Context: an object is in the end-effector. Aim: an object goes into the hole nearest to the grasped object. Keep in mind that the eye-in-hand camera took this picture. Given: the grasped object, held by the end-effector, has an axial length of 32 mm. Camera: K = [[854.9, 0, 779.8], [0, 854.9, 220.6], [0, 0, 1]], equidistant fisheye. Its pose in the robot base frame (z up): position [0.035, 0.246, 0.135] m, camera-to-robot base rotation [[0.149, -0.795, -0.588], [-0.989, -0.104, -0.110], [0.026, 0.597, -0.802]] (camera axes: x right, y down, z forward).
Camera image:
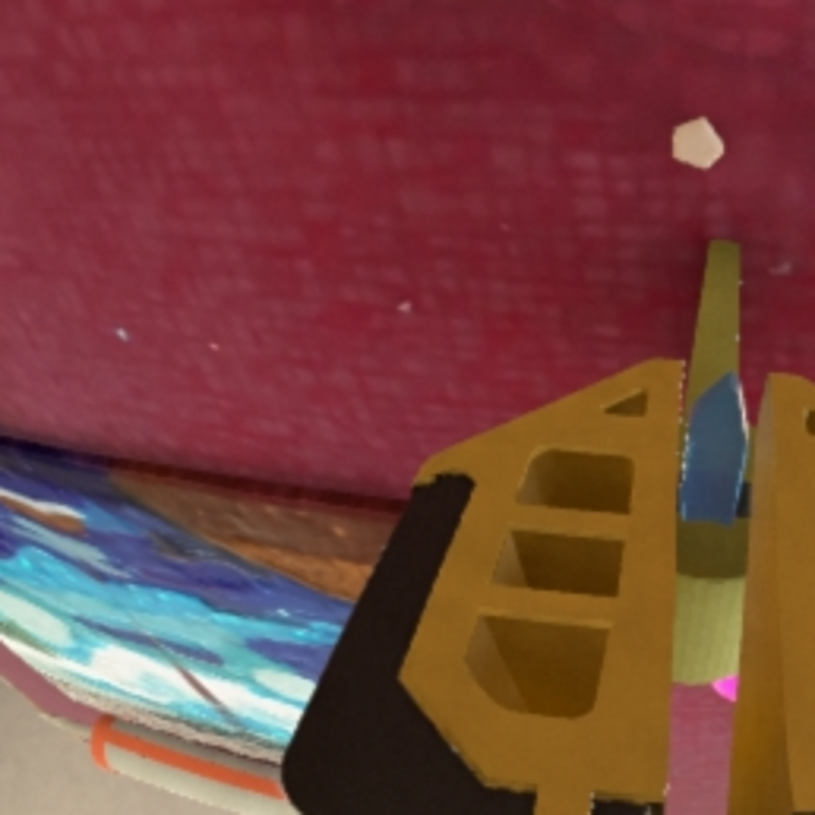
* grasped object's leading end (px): x=707, y=515
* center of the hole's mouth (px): x=709, y=491
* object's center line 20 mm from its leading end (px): x=717, y=437
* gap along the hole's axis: 6.7 mm
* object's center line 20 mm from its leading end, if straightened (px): x=720, y=435
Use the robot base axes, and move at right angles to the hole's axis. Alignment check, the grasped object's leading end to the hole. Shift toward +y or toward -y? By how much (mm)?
0.6 mm -y
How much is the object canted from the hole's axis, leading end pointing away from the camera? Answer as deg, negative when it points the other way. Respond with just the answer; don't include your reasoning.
2
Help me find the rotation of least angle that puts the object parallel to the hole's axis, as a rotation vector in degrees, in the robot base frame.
[0, 1, -1]
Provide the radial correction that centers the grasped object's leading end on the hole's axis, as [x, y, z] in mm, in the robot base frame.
[0.0, -0.6, -9.3]
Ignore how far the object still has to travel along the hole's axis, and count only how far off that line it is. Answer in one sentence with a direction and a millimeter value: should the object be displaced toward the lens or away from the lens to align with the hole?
It should be displaced 9.3 mm away from the lens.
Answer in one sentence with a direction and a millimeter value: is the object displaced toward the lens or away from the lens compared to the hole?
It is displaced 9.3 mm toward the lens.
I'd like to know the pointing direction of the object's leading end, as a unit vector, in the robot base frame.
[-1.00, -0.01, -0.03]
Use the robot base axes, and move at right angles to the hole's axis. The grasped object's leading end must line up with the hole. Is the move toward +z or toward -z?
-z
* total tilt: 2°
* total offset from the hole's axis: 9.3 mm
